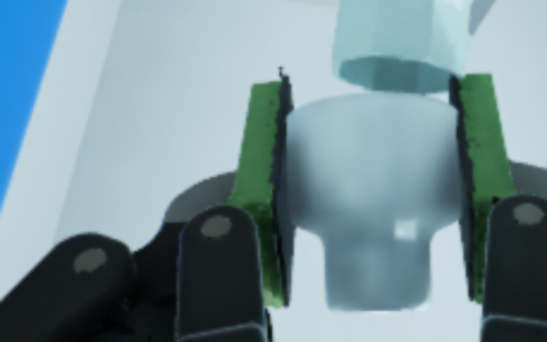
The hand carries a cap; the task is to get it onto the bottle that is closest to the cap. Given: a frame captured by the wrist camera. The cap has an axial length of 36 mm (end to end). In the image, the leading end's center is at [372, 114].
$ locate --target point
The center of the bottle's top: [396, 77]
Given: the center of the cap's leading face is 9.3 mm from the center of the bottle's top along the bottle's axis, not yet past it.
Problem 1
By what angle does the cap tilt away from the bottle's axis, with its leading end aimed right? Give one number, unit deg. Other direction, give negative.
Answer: -9
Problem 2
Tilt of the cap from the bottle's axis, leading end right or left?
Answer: left
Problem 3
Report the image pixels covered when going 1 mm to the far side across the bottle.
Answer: 1.5
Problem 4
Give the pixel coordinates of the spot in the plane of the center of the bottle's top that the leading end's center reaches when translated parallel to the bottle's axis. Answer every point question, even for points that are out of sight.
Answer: [377, 70]
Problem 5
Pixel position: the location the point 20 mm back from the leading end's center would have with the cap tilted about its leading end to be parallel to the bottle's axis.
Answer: [360, 218]
